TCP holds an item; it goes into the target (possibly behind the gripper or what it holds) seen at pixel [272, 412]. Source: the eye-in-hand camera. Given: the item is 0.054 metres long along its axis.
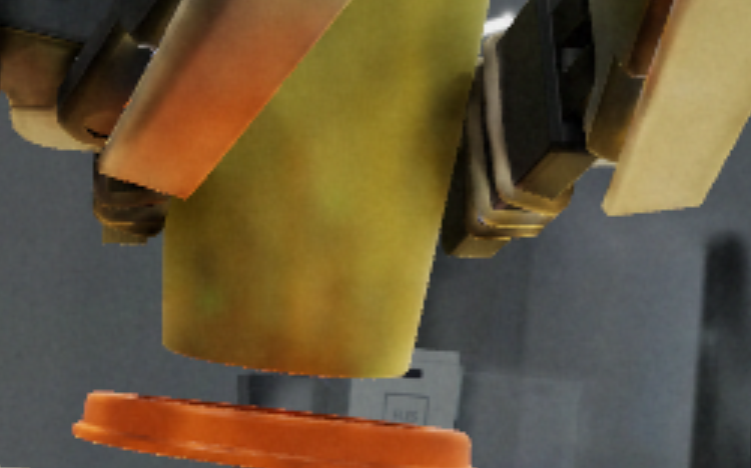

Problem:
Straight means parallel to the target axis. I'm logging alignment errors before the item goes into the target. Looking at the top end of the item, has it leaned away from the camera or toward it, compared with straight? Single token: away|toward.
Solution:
toward

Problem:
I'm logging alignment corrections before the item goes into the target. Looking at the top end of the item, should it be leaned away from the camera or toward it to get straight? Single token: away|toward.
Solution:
away

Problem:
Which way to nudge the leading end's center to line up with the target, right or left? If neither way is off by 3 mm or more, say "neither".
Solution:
neither

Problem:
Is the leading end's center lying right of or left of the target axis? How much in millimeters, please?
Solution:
Right, 0.6 mm

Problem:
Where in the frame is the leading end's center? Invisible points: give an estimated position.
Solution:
(281, 359)

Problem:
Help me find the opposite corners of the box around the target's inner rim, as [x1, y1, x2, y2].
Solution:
[127, 397, 429, 428]

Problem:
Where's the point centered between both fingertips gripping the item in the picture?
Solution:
(296, 194)

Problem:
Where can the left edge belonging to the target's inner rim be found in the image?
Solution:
(125, 397)

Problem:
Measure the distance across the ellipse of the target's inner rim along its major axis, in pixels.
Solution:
303 px

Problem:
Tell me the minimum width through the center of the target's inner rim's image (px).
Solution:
7 px

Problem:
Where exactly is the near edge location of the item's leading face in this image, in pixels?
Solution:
(280, 373)

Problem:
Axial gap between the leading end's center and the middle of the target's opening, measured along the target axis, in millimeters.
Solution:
7.7 mm

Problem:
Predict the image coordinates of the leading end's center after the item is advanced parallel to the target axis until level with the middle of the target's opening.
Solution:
(277, 410)
